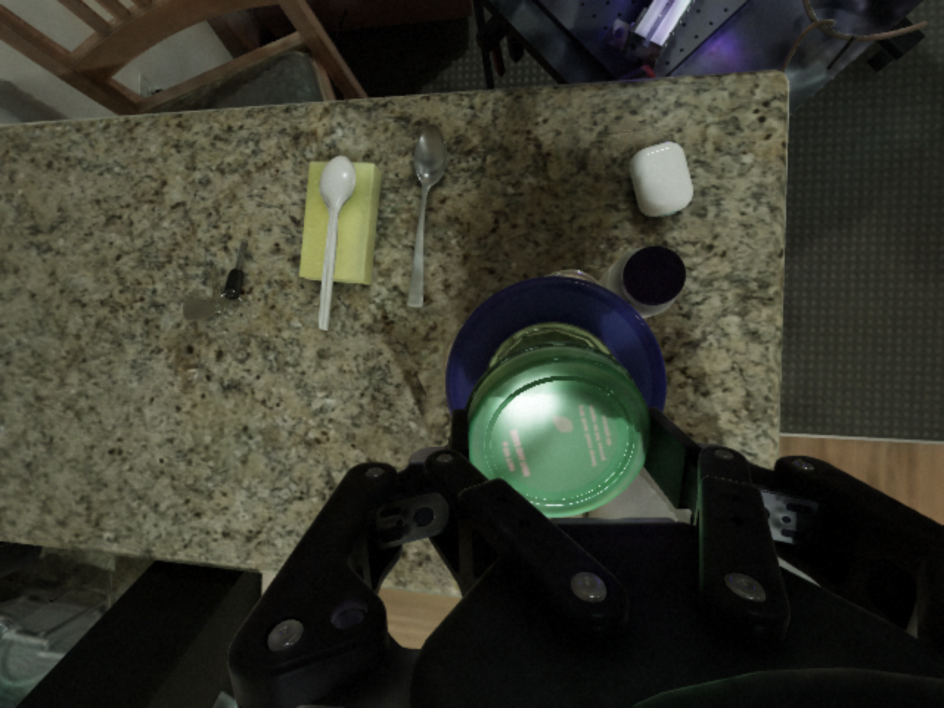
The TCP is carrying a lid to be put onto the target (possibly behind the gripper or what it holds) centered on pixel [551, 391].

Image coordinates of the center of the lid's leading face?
[552, 425]
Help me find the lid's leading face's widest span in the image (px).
180 px
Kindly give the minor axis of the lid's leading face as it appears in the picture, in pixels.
156 px
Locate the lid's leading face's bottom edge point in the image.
[546, 498]
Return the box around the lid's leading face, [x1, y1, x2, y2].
[463, 340, 641, 498]
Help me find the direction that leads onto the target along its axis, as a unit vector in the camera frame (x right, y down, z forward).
[0.15, 0.00, 0.99]
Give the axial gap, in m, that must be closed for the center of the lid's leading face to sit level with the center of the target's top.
Unclear when looking along the axis: roughly 0.0160 to 0.0360 m. A side view would help.
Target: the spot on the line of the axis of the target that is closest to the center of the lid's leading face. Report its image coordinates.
[555, 399]
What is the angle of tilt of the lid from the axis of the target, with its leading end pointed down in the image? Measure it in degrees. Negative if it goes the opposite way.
-19
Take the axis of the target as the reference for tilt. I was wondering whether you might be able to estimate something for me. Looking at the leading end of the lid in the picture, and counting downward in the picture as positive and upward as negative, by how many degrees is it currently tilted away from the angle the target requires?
-19°
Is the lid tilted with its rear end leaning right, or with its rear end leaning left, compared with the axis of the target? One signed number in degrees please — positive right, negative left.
8
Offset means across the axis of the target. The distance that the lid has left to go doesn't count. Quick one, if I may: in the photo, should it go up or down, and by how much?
Up, 10.6 mm
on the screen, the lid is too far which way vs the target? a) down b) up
a
